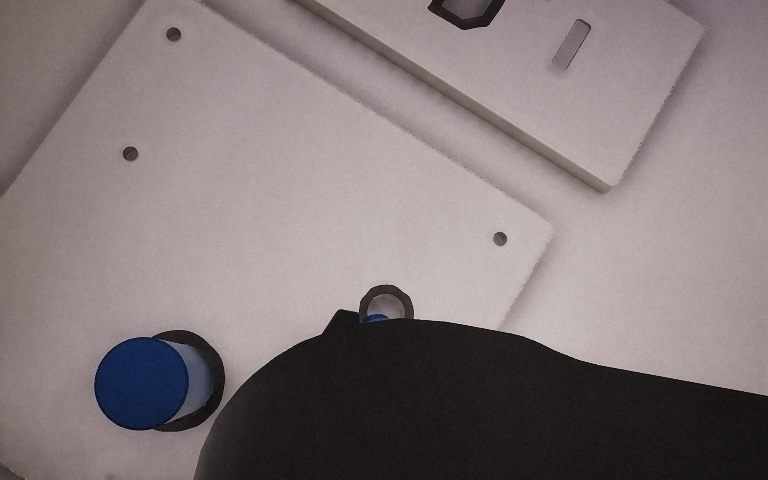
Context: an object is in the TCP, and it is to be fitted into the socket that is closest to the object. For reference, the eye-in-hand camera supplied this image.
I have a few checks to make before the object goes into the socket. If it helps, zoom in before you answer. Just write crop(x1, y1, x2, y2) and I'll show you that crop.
crop(300, 250, 460, 410)
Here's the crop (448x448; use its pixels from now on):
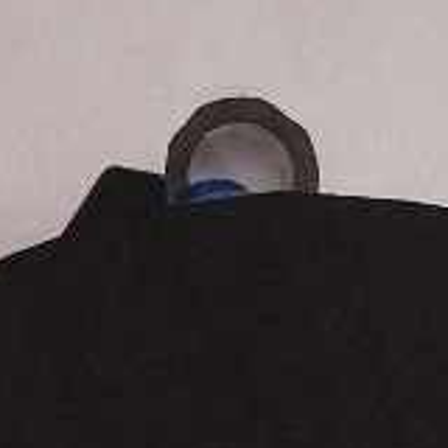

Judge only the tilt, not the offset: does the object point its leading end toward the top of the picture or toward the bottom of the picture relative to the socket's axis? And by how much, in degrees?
Hard to tell from this view: somewhere between 28° up and 23° down. A closer look or another angle would help.

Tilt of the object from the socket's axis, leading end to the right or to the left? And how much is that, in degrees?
Unclear from this view: somewhere between 29° left and 23° right. I'd look again from closer, or from another side.

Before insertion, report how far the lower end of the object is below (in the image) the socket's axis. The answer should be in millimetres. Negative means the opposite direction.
5.4

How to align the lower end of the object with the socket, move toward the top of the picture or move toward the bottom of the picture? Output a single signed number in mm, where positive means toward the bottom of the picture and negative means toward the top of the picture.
-5.4

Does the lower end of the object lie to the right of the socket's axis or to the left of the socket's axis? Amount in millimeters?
3.9 mm left

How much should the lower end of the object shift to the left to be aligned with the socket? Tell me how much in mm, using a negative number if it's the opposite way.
-3.9
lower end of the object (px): (214, 233)
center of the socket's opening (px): (242, 175)
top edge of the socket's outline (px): (242, 121)
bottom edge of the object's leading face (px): (213, 289)
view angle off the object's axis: 11°

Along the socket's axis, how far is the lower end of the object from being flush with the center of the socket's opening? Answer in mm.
Can't tell exactly from nearly end-on: probably 3 to 23 mm. A side view would settle it.
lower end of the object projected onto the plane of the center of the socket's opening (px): (194, 241)
